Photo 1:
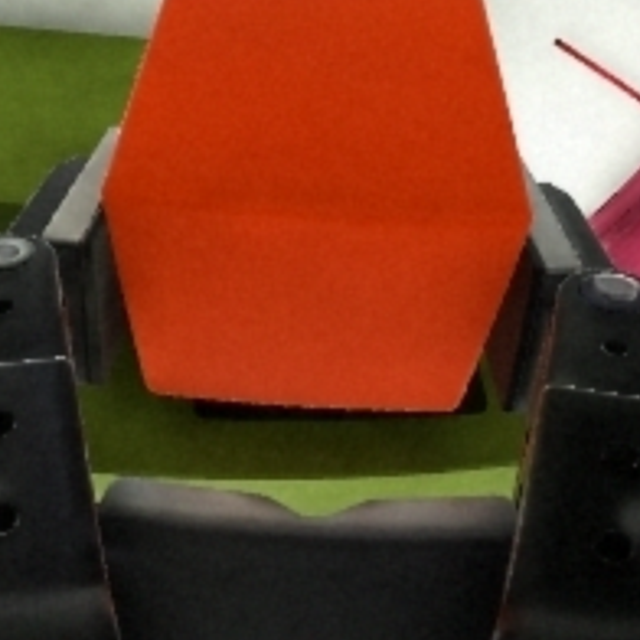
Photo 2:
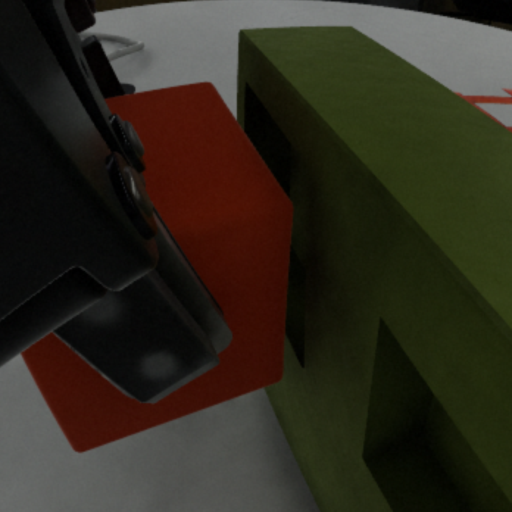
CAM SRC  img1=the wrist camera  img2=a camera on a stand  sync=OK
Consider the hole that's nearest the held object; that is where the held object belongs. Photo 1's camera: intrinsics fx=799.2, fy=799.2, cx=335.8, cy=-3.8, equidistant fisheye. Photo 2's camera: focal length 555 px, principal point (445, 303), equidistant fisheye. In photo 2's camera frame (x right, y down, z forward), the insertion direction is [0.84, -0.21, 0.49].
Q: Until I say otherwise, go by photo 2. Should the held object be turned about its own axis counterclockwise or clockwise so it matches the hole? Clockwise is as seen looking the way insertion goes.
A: Counterclockwise
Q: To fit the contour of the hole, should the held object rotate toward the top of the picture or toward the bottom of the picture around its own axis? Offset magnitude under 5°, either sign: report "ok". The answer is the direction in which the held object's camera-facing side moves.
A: Up
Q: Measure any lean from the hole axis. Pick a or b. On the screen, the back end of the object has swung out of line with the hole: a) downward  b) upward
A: a
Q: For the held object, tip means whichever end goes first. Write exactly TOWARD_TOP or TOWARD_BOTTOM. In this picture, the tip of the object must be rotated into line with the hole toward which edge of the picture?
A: TOWARD_BOTTOM
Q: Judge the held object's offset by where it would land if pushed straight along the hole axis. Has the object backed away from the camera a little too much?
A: No
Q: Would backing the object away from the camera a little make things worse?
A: No
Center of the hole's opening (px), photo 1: (331, 298)
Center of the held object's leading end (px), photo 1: (308, 285)
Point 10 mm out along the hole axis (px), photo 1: (341, 267)
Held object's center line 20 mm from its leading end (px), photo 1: (313, 213)
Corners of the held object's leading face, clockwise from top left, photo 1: (188, 174), (437, 189), (459, 414), (145, 396)
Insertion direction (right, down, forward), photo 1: [-0.17, 0.82, 0.54]
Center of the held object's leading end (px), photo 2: (244, 229)
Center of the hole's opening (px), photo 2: (269, 219)
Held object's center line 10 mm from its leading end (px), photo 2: (200, 240)
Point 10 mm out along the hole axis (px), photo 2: (228, 226)
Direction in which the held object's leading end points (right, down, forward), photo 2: [0.79, -0.28, 0.55]
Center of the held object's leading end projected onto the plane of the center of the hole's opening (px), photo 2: (276, 223)
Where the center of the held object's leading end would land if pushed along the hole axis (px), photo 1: (302, 308)
